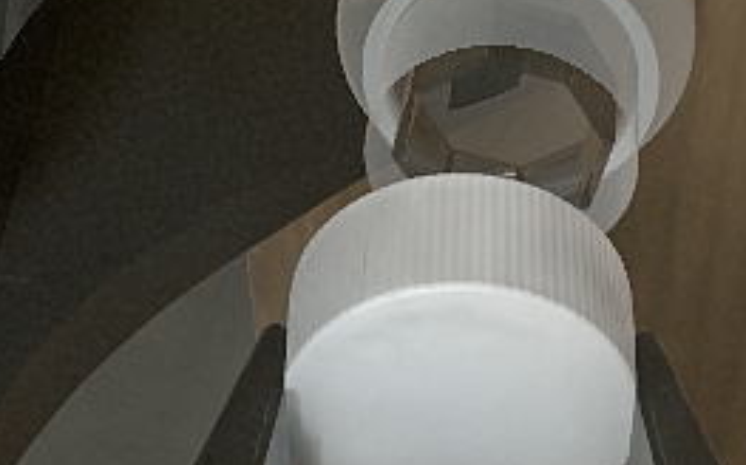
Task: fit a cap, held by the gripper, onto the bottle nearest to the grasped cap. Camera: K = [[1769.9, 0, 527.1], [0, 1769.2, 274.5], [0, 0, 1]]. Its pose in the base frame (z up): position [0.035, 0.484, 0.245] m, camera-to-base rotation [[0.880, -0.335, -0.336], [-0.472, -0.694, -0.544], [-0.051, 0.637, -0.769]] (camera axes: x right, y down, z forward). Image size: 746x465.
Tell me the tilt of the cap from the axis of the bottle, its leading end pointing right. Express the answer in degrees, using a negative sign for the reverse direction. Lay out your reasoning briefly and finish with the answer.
Leading end at (461, 308)
10 mm back along its center line: (460, 371)
If it were straight, that would be at (453, 370)
The difference has a component of 7.0 px right
At about 9.56 px/mm, that's 7.0 / 9.56 = 0.7 mm
Its rear end leans asin(0.7 / 10) = 4° that way, so its leading end points left
Final answer: -4

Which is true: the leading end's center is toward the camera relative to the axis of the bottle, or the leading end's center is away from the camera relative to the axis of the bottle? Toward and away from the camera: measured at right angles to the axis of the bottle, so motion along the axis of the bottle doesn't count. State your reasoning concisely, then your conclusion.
Leading end at (461, 308), bottle at (503, 149)
Gap along the axis ≈ 22.6 mm
Pushed straight on, it lands at (476, 184)
Its miss has a component of 37.8 px away from the camera
Scale that way ≈ 6.84 px/mm
Offset = 37.8 / 6.84 = 5.5 mm
Final answer: Away

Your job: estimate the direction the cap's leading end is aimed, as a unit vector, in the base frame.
[-0.06, 0.04, -1.00]

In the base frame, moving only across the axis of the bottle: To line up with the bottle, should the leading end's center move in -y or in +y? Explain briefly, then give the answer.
Move right ≈ 2.7 mm, along [0.83, -0.56, 0.00]
Move away from the camera ≈ -5.5 mm, along [-0.56, -0.83, 0.00]
y: 2.7 × -0.56 + -5.5 × -0.83 = 3.1 mm
Final answer: +y

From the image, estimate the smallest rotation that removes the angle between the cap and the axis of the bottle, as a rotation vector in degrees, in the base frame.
[-2, -3, 0]

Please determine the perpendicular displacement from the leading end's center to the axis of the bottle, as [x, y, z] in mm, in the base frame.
[5.3, 3.1, 0.0]
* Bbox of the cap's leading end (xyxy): [290, 172, 629, 428]
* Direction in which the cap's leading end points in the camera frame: [-0.02, -0.64, 0.77]
